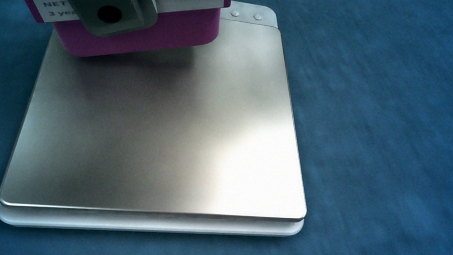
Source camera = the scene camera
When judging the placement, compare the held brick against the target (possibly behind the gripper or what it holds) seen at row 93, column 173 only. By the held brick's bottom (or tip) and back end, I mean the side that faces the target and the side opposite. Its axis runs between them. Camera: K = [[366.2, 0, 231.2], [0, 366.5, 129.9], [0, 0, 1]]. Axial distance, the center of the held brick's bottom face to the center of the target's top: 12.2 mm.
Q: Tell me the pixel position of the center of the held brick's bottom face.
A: [142, 23]

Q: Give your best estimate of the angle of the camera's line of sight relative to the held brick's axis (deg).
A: 44°

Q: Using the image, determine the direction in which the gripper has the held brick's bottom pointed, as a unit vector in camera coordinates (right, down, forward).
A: [-0.08, 0.46, 0.88]

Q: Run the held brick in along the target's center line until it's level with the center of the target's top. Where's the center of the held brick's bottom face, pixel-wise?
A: [141, 46]

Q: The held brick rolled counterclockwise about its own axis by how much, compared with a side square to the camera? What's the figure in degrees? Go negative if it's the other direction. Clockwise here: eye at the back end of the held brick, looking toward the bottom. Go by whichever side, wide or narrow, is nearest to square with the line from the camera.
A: -4

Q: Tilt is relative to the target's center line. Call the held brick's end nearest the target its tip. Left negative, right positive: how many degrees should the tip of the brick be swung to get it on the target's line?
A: -8°

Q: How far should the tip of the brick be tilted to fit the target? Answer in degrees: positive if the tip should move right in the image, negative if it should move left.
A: -8°

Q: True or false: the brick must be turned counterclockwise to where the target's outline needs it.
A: False

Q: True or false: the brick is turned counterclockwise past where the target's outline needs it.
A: True

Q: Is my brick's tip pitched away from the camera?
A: Yes.

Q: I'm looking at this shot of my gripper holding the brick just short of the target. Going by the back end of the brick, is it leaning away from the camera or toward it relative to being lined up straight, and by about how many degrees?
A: Toward the camera, 5°

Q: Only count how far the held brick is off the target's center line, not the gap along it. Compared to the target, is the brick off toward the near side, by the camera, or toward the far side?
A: Toward the far side, 24 mm.

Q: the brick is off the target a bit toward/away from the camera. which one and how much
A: away, 24 mm
